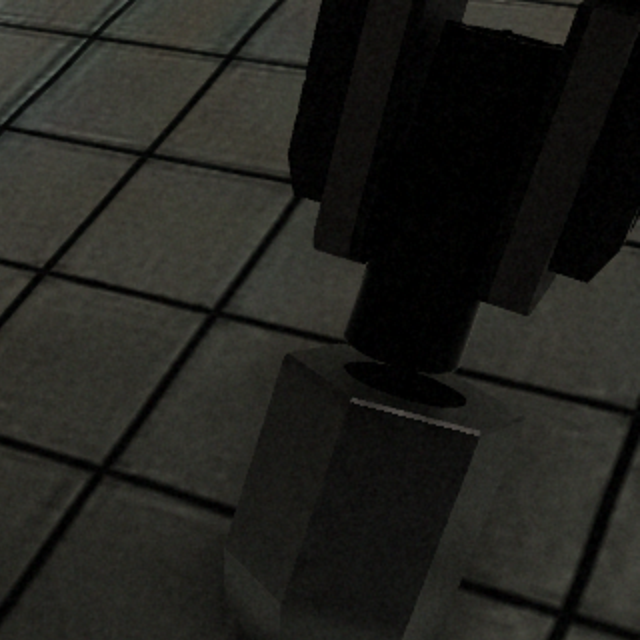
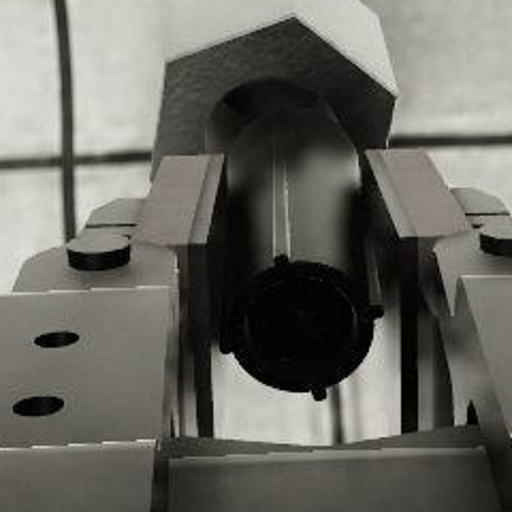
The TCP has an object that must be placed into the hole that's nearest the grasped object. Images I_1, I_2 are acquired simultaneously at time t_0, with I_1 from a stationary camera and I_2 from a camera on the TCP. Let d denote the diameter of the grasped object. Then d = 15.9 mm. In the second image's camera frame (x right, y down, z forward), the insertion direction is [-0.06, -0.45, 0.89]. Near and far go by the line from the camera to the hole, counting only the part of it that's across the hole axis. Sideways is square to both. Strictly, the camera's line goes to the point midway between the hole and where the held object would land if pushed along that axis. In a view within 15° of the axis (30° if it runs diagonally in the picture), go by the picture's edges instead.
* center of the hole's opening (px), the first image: (405, 383)
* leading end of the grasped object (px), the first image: (400, 350)
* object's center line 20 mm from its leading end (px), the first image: (449, 207)
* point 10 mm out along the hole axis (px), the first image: (430, 313)
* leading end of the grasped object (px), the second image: (293, 169)
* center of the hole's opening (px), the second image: (272, 140)
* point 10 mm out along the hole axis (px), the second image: (273, 175)
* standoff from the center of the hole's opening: 3.5 mm
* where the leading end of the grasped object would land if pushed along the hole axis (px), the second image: (292, 156)
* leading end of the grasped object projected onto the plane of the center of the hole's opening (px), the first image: (391, 374)
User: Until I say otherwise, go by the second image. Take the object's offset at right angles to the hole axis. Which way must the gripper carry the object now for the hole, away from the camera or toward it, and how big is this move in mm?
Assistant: Toward the camera, 2.4 mm.
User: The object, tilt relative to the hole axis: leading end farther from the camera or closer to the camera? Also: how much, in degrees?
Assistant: 5° farther
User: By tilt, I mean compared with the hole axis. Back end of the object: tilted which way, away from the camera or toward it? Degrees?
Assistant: Toward the camera, 5°
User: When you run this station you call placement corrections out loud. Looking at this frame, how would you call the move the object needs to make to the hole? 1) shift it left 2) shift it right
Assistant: 1
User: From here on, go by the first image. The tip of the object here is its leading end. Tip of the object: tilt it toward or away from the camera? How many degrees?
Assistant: Toward, 5°
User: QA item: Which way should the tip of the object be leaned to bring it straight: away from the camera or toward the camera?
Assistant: The tip should be leaned 5° toward the camera.
